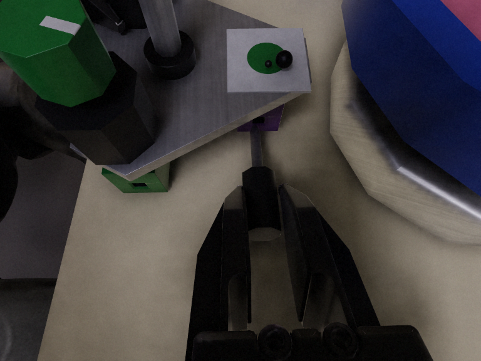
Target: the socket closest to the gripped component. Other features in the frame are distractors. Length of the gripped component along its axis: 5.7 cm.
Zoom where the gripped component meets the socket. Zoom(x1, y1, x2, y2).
zoom(210, 80, 310, 180)
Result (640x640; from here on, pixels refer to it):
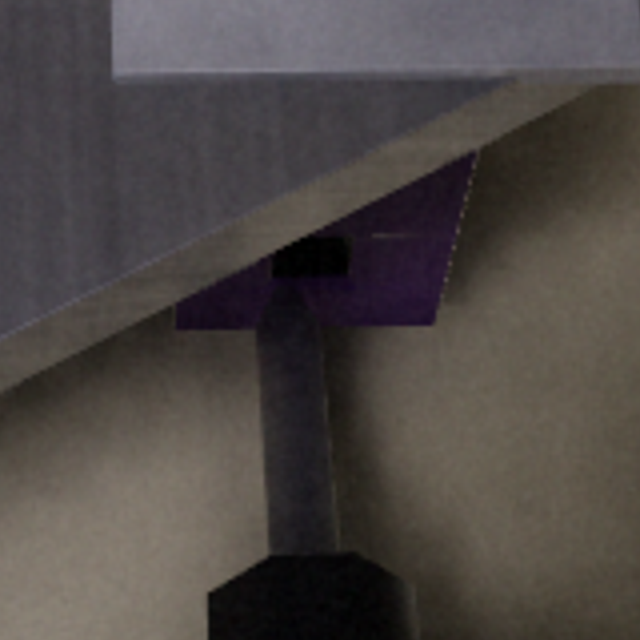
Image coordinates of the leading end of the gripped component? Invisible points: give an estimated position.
(284, 291)
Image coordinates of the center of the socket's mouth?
(313, 261)
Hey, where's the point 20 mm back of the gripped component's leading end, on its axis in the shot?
(300, 500)
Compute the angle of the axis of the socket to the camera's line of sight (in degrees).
57.5
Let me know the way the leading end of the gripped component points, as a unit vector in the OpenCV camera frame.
[-0.03, -0.84, 0.54]
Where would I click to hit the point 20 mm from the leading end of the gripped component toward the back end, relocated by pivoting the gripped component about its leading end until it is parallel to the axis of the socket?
(295, 529)
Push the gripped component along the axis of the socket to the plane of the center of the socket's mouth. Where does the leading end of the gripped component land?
(282, 248)
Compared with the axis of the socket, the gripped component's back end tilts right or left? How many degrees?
1.5 deg right
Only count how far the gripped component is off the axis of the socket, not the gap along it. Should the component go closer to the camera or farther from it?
Farther
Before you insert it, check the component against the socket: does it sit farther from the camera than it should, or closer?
Closer
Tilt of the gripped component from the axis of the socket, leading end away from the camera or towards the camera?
away
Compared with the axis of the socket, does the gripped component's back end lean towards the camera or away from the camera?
towards
